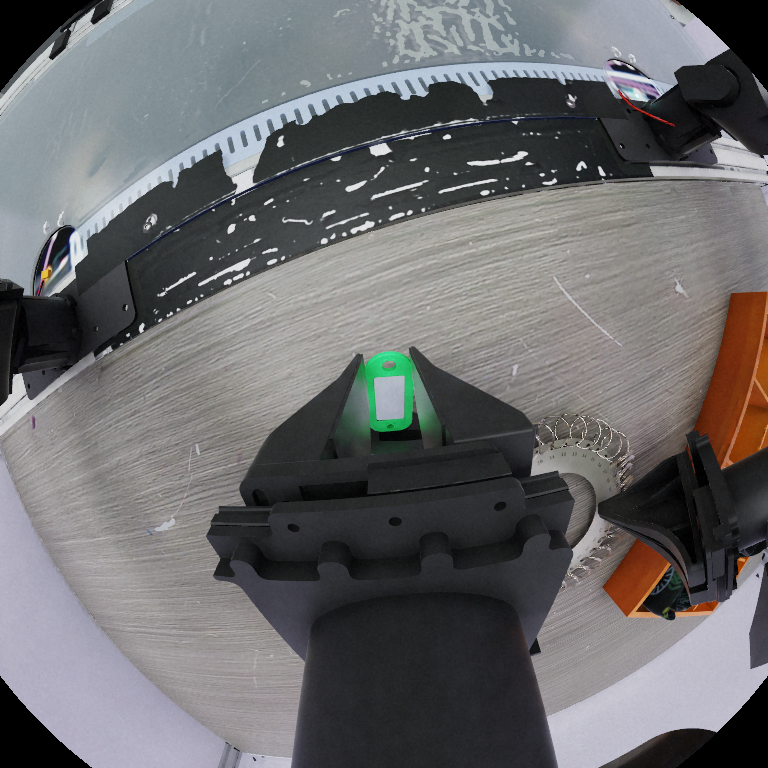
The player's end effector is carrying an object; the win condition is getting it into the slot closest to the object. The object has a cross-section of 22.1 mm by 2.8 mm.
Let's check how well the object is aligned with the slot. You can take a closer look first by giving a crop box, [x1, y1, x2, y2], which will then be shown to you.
[330, 330, 490, 490]
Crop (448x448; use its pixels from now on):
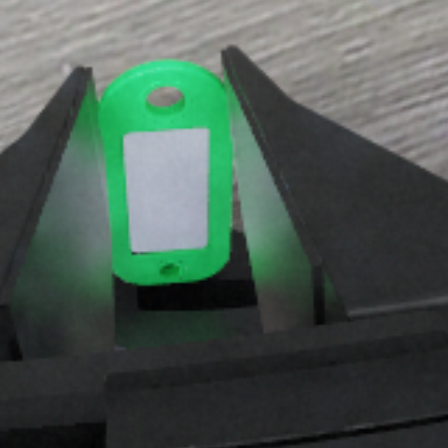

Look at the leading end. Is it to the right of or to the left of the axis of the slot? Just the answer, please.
Left

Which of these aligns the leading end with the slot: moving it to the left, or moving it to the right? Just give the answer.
Right

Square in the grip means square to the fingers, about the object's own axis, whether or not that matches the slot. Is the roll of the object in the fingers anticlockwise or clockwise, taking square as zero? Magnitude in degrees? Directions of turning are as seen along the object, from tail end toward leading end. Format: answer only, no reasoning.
Anticlockwise, 2°

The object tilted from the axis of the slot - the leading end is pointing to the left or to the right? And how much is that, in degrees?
Right, 1°

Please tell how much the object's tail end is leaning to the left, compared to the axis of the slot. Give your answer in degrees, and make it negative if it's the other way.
1

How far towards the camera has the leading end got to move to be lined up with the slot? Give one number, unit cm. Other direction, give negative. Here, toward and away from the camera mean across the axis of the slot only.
0.0

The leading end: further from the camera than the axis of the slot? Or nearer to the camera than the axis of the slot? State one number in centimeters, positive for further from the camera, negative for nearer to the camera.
0.0

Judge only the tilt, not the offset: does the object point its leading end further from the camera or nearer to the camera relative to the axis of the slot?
Nearer

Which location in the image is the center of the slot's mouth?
(206, 295)

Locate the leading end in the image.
(170, 279)

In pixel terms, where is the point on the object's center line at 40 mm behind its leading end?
(165, 112)

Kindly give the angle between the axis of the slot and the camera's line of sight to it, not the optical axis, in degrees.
38°

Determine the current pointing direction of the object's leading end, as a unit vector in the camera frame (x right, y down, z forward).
[0.03, 0.75, 0.66]

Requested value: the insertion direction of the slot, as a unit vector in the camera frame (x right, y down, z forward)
[0.02, 0.73, 0.68]

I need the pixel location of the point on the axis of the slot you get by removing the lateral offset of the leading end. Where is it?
(206, 278)

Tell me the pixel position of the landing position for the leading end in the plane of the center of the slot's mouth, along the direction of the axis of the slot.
(170, 297)

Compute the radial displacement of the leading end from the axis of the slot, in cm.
0.7 cm
